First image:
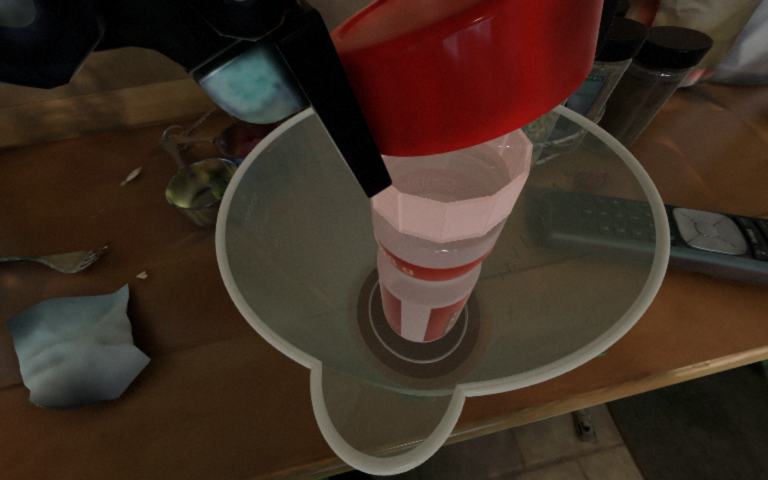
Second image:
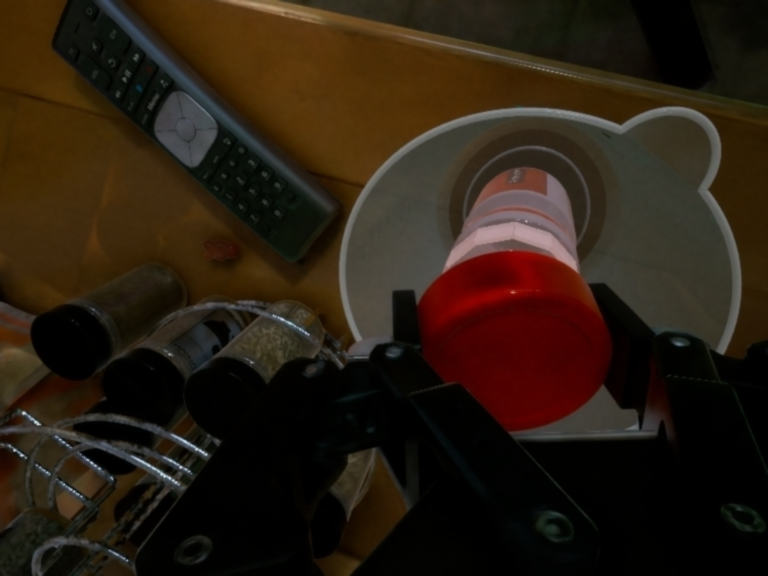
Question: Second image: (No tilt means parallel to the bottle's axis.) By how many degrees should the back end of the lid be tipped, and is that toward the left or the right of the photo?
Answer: 13°, toward the left.

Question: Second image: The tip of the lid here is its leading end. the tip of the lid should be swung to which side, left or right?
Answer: right

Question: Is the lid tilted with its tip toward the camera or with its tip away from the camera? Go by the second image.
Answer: It's tilted 13° with its tip toward the camera.

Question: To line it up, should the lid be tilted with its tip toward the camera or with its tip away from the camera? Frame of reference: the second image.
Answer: Tilt it 13° with its tip away from the camera.
